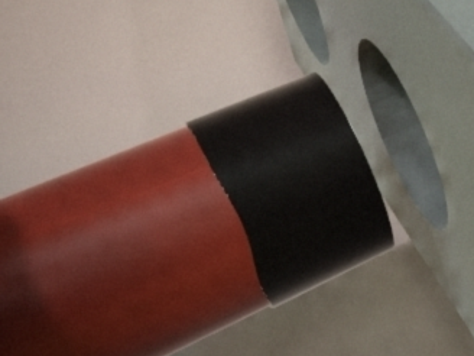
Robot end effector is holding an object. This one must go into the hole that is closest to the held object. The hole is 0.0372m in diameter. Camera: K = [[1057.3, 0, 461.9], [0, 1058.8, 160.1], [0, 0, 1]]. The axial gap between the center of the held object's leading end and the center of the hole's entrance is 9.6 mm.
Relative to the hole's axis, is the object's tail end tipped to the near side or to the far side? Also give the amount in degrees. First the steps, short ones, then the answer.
If it were straight, the object would be seen about 81° from end-on
It's seen about 82° from end-on
Its tail end leans 82 - 81 = 1° to the far side, so its leading end points to the near side
So: Far side, 1°

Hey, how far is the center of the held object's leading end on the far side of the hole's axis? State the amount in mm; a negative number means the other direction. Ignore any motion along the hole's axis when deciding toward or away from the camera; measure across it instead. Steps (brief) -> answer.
Leading end at [353, 160], hole at [401, 135]
Gap along the axis ≈ 9.6 mm
Pushed straight in, it lands at [401, 140]
Its miss has a component of 1.8 px to the far side
Scale that way ≈ 1.11 px/mm
Offset = 1.8 / 1.11 = 1.6 mm
So: 1.6

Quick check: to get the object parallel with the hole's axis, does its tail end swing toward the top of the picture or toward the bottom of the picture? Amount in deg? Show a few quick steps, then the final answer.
Leading end at [353, 160]
50 mm back along its center line: [84, 279]
If it were straight, that would be at [82, 276]
The difference has a component of 4.0 px toward the bottom of the picture
At about 5.93 px/mm, that's 4.0 / 5.93 = 0.7 mm
Its tail end leans asin(0.7 / 50) = 1° that way, so its leading end points toward the top of the picture
So: Up, 1°
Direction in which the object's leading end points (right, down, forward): [0.89, -0.40, 0.23]
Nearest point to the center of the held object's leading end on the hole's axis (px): [352, 156]
